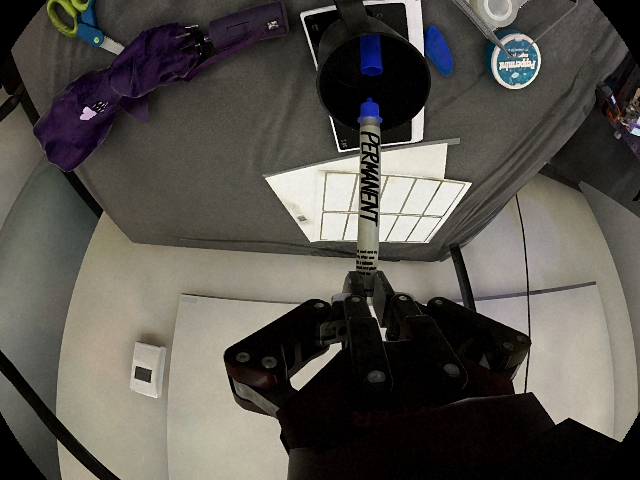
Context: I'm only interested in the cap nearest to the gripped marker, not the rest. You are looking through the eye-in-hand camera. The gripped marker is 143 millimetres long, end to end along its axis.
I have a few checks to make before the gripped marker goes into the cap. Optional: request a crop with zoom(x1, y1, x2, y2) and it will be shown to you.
zoom(320, 30, 460, 170)
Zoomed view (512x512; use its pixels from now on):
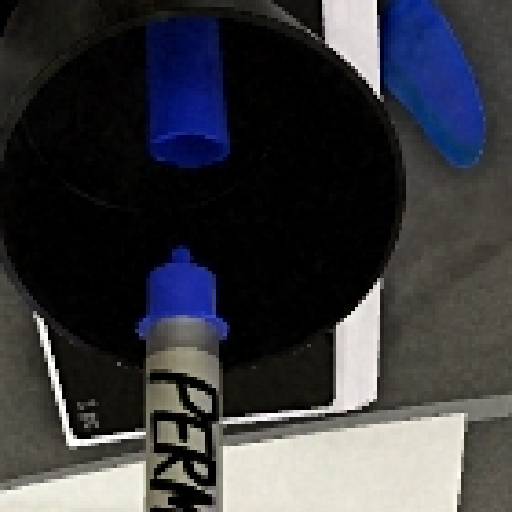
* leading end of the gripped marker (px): (180, 246)
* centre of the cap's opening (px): (189, 150)
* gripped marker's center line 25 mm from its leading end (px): (182, 354)
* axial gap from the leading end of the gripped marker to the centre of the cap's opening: 28 mm
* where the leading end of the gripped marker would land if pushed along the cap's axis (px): (176, 129)
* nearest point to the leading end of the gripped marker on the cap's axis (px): (192, 263)
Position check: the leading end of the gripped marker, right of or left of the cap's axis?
left
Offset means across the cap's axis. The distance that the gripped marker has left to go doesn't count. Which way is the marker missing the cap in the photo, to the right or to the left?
It's missing it to the left.
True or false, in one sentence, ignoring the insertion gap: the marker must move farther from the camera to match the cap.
True, it must move farther from the camera.
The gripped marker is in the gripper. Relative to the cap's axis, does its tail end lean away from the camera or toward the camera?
toward
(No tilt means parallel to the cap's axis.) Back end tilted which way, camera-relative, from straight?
Toward the camera.
